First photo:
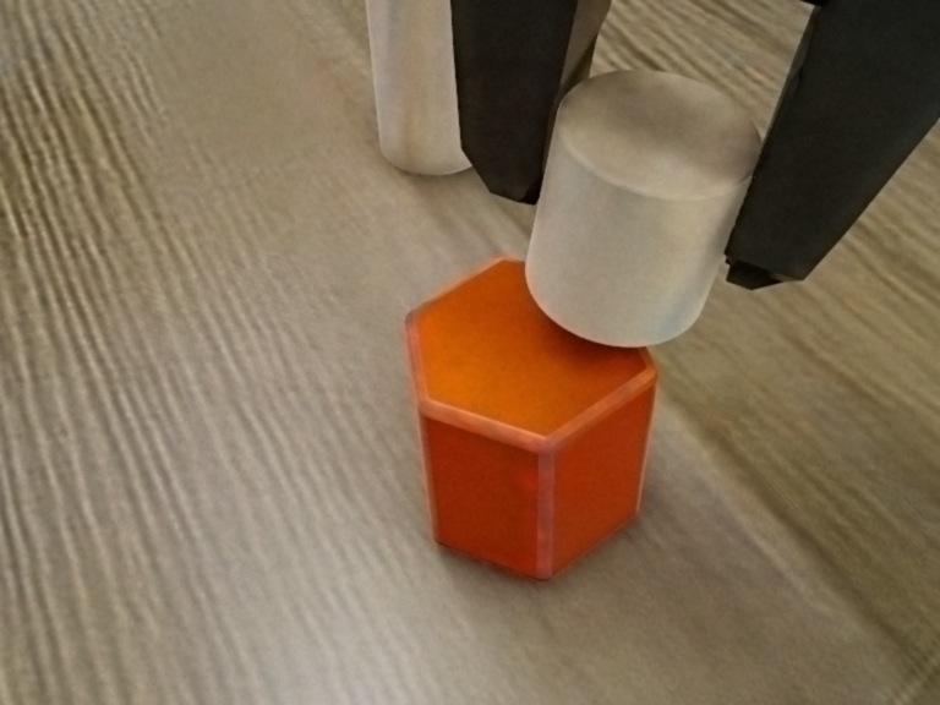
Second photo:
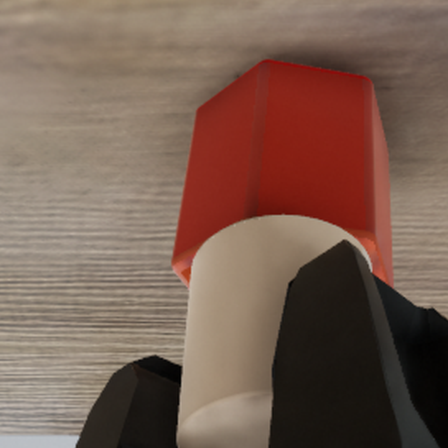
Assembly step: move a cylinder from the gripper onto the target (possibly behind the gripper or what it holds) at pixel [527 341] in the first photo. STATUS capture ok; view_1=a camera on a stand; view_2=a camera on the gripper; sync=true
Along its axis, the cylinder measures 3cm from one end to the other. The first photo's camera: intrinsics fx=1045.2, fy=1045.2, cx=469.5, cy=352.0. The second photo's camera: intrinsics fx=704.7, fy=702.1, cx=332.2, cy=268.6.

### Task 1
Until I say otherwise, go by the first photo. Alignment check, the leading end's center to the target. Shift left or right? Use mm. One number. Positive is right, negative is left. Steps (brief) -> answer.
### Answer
Leading end at (614, 280), target at (527, 341)
Gap along the axis ≈ 6.6 mm
Pushed straight on, it lands at (611, 309)
Its miss has a component of 82.7 px right
Scale that way ≈ 6.19 px/mm
Offset = 82.7 / 6.19 = 13.4 mm
Answer: -13.4

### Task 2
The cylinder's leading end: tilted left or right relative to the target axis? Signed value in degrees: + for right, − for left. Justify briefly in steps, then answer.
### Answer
Leading end at (614, 280)
20 mm back along its center line: (641, 183)
If it were straight, that would be at (623, 181)
The difference has a component of 18.4 px right
At about 6.95 px/mm, that's 18.4 / 6.95 = 2.6 mm
Its rear end leans asin(2.6 / 20) = 7° that way, so its leading end points left
Answer: -7

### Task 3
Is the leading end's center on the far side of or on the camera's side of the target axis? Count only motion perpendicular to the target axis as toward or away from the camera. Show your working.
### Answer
The first photo: leading end at (614, 280), target at (527, 341)
The second photo: leading end at (282, 274), target at (287, 288)
Let g be the gap along the axis, d the offset away from the first photo's camera, and s the offset to the right in the first photo
s ≈ 13.4 mm
In the first photo it looks 9.7 mm out along the axis: 0.68 g + 0.74 d - 0.04 s = 9.7
In the second photo it looks -2.2 mm out along the axis: 0.86 g - 0.23 d - 0.46 s = -2.2
Solving: g = 6.7 mm, d = 7.7 mm
Answer: far side

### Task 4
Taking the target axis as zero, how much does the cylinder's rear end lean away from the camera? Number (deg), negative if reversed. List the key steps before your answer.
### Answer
Leading end at (614, 280)
20 mm back along its center line: (641, 183)
If it were straight, that would be at (623, 181)
The difference has a component of 0.0 px towards the camera
At about 4.38 px/mm, that's 0.0 / 4.38 = 0.0 mm
Its rear end leans asin(0.0 / 20) = 0° that way
Answer: 0
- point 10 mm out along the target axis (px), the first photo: (527, 297)
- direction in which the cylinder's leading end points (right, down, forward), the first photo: [-0.09, 0.66, 0.75]
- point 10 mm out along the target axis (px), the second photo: (285, 336)
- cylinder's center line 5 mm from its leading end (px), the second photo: (282, 299)
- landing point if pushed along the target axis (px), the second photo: (284, 240)
